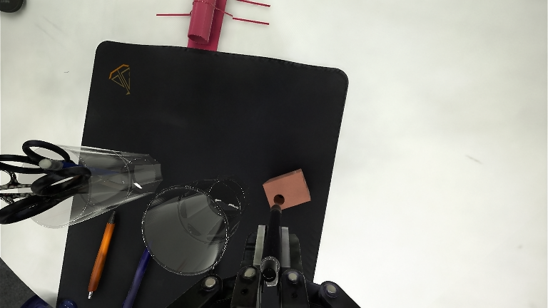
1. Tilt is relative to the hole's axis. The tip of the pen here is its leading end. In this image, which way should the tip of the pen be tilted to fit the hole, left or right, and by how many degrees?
Right, 5 degrees
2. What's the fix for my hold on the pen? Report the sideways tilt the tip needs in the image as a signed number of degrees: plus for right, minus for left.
5°
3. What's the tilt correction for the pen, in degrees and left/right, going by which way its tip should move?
5° right
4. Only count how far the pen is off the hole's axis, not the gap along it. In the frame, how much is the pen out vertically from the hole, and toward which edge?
4 mm, toward the bottom edge
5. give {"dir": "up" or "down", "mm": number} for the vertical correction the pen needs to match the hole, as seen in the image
{"dir": "up", "mm": 4}
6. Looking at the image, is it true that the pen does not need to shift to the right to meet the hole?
No
